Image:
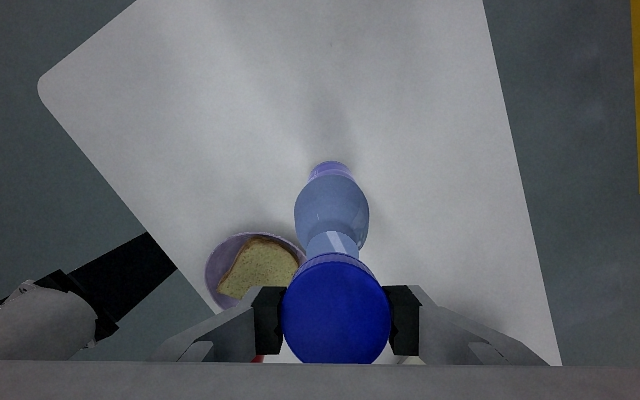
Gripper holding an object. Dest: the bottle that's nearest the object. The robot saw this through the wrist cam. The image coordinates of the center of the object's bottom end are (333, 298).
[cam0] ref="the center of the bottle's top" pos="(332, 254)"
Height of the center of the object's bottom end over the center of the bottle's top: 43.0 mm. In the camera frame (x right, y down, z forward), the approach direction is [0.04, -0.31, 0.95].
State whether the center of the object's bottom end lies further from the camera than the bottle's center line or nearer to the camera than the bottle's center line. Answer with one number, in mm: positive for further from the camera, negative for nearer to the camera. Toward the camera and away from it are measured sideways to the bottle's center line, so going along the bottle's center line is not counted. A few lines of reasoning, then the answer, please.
Leading end at (333, 298), bottle at (332, 254)
Gap along the axis ≈ 43.0 mm
Pushed straight on, it lands at (332, 246)
Its miss has a component of 7.9 px nearer to the camera
Scale that way ≈ 1.35 px/mm
Offset = 7.9 / 1.35 = 5.9 mm
=> -5.9

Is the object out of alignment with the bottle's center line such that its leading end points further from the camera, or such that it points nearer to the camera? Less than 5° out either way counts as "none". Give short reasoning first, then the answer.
Leading end at (333, 298)
10 mm back along its center line: (334, 308)
If it were straight, that would be at (334, 317)
The difference has a component of 7.7 px nearer to the camera
At about 1.99 px/mm, that's 7.7 / 1.99 = 3.9 mm
Its back end leans asin(3.9 / 10) = 23° that way, so its leading end points further from the camera
=> Further
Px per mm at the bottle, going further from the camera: 1.3
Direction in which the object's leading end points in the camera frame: [0.05, 0.08, 1.00]
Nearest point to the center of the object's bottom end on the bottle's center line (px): (334, 308)
